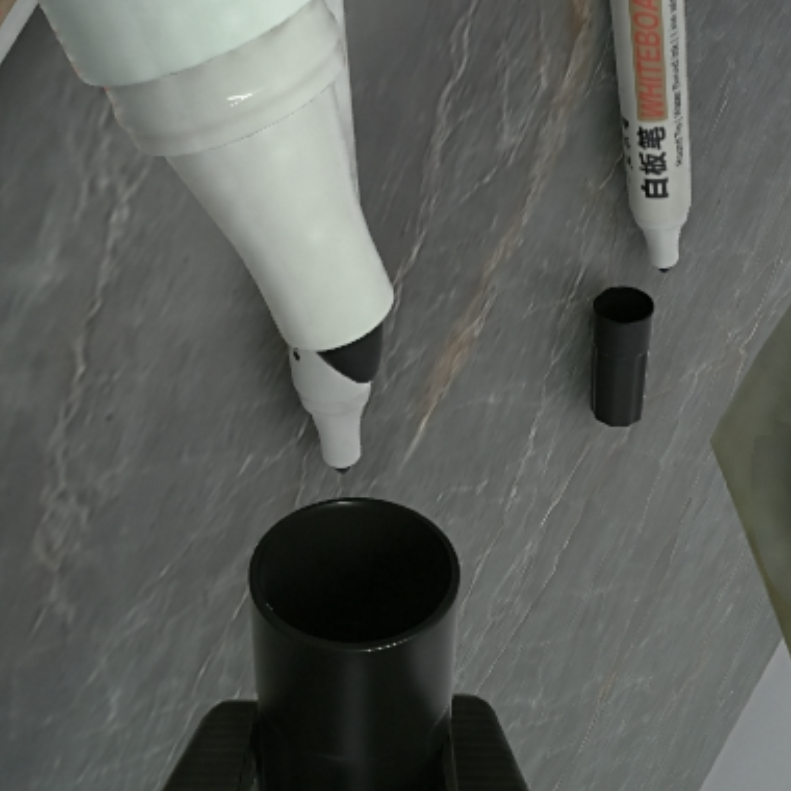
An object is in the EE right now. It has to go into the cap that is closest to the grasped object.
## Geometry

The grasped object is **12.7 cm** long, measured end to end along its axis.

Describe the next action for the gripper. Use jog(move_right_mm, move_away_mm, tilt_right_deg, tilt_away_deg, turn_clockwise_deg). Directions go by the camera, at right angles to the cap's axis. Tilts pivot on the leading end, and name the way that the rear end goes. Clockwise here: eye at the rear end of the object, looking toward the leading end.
jog(-0.8, -0.2, 21, 0, 0)
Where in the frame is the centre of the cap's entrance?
x=354, y=567
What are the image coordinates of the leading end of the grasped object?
x=368, y=379
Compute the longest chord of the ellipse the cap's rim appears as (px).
185 px
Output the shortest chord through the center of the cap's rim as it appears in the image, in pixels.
133 px
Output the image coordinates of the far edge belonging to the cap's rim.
x=355, y=503
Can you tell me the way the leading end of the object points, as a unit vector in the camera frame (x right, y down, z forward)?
[0.34, 0.80, 0.50]
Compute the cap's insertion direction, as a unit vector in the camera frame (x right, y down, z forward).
[-0.01, 0.85, 0.52]
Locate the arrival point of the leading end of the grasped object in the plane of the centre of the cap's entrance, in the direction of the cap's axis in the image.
x=367, y=565
